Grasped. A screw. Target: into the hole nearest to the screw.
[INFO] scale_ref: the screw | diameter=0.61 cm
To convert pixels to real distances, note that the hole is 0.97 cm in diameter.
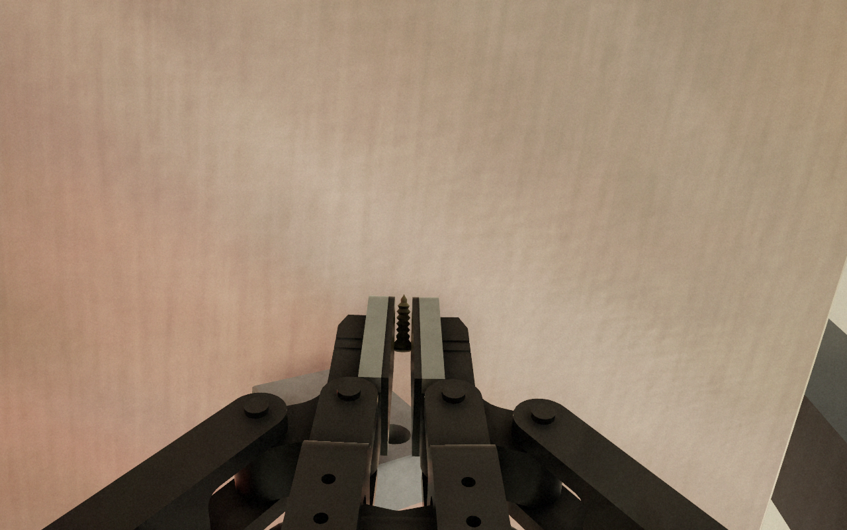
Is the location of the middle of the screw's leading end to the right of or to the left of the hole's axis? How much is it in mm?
Right, 0.2 mm
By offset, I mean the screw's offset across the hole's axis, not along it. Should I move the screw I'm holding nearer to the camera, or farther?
I should move it nearer.
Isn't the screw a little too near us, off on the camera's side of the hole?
No
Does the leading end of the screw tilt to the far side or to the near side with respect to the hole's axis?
Near side
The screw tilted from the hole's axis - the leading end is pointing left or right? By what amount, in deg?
Right, 4°
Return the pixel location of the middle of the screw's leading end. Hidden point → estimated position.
(402, 350)
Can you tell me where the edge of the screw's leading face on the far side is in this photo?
(403, 348)
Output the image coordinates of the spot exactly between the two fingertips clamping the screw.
(402, 342)
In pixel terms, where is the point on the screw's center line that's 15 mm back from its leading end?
(404, 294)
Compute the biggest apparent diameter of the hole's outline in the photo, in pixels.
37 px
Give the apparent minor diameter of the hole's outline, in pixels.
20 px
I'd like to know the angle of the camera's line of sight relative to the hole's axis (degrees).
57°
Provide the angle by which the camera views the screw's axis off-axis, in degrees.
78°
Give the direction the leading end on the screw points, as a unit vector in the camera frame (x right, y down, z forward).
[-0.03, 0.99, 0.10]
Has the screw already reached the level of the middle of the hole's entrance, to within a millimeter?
No
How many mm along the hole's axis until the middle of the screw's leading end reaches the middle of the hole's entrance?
24.1 mm
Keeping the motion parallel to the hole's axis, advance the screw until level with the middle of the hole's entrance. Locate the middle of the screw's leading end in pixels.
(394, 429)
